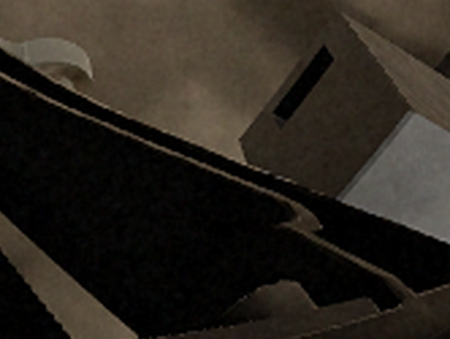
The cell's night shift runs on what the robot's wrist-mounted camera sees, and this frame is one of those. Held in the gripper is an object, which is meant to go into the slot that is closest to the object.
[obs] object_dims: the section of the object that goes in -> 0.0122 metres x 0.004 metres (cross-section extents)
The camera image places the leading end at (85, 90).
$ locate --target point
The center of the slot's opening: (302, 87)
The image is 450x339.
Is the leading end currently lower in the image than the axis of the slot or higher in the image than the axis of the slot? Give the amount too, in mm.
lower, 14.7 mm

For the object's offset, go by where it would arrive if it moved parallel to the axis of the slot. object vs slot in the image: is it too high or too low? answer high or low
low

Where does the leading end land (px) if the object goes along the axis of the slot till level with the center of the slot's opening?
(254, 175)

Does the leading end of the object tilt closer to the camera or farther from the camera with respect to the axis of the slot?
farther

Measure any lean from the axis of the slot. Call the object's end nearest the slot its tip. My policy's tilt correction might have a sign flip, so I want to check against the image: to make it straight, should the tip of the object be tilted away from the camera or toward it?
The tip should be tilted toward the camera.

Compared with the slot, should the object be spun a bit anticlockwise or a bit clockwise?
anticlockwise

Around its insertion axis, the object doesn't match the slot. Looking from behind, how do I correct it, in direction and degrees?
Counter-clockwise by 15°

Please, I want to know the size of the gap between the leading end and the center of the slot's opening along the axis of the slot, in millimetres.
29.8 mm
